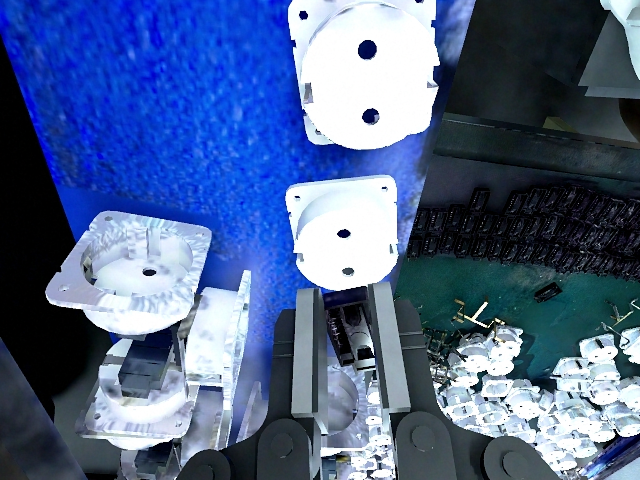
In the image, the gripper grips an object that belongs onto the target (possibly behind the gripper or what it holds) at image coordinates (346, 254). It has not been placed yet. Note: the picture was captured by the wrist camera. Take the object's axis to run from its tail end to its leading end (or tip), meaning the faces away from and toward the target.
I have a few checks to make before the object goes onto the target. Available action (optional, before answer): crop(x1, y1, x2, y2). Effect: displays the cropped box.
crop(210, 180, 460, 430)
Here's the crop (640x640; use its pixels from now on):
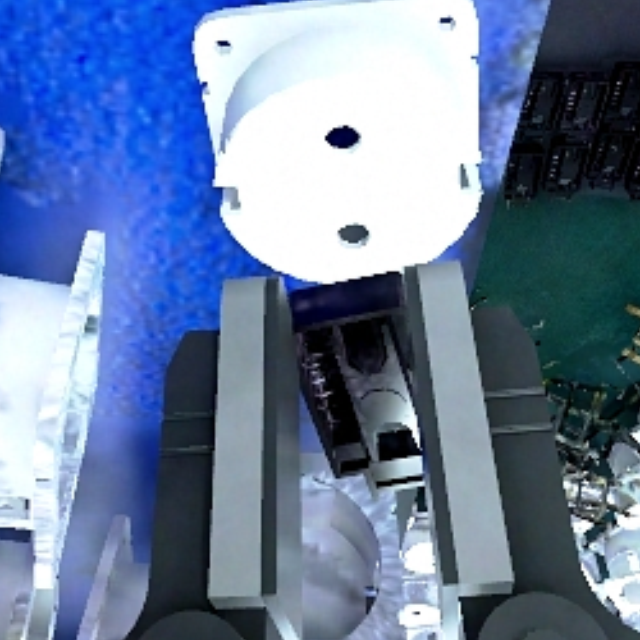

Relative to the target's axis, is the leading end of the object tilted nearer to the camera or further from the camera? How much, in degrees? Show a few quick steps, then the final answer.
Leading end at [372, 369]
10 mm back along its center line: [375, 423]
If it were straight, that would be at [377, 428]
The difference has a component of 4.1 px nearer to the camera
At about 4.77 px/mm, that's 4.1 / 4.77 = 0.9 mm
Its tail end leans asin(0.9 / 10) = 5° that way, so its leading end points further from the camera
Answer: Further, 5 degrees

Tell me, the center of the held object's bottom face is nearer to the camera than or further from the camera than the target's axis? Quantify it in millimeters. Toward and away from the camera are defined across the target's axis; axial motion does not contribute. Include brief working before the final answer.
Leading end at [372, 369], target at [348, 190]
Gap along the axis ≈ 25.9 mm
Pushed straight on, it lands at [362, 245]
Its miss has a component of 55.8 px further from the camera
Scale that way ≈ 4.79 px/mm
Offset = 55.8 / 4.79 = 11.6 mm
Answer: Further, 11.6 mm

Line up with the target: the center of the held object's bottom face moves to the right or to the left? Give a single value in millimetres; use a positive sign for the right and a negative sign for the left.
-1.5

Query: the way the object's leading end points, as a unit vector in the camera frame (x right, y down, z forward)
[0.04, -0.54, 0.84]

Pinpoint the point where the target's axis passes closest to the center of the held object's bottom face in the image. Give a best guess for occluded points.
[357, 312]
